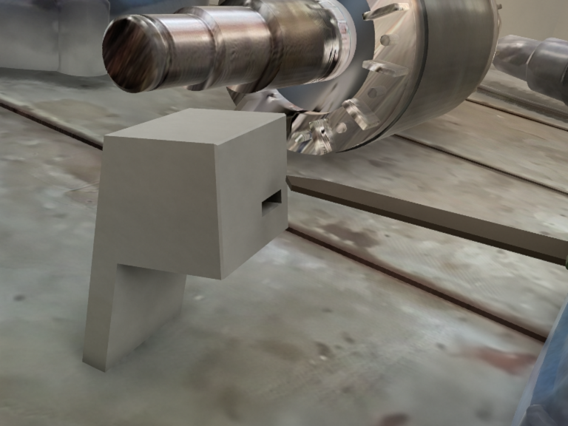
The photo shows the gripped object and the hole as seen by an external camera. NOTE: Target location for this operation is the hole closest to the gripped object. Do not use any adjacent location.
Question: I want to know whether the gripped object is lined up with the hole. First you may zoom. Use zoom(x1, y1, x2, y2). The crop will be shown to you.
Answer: zoom(230, 100, 420, 290)
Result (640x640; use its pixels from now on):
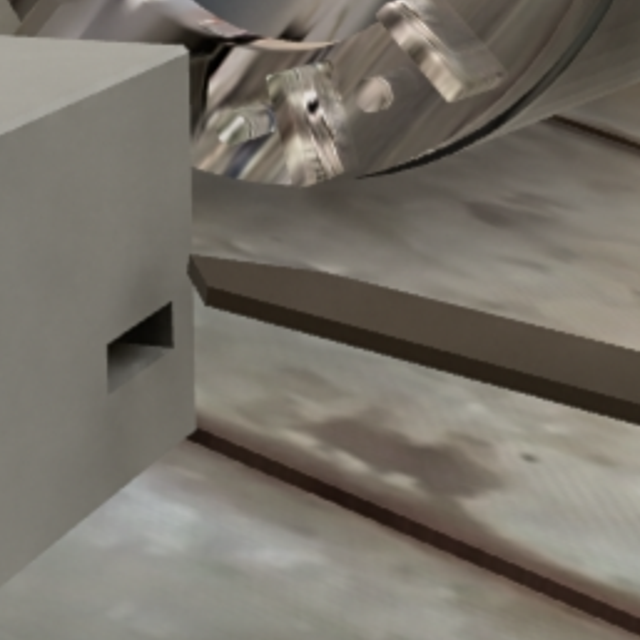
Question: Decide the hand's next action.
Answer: Swing the gripped object's rear end 9° up in the image and 4° closer to the camera, pivoting on its leading end. Shift the gripped object 6.6 mm down in the image and 3.0 mm farther from the camera. Then push it straight in.
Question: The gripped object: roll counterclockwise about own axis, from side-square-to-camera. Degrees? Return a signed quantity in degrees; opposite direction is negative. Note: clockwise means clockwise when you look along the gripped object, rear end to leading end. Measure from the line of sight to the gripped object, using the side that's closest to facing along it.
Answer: +19
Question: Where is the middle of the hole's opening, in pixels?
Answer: [141, 346]
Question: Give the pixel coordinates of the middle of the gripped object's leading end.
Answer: [183, 266]
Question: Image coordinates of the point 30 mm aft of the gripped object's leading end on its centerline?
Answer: [558, 364]
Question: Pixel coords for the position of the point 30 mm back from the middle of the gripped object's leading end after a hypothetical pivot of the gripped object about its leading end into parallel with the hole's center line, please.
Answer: [565, 302]
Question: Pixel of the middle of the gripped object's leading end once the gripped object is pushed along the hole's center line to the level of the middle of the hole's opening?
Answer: [134, 261]
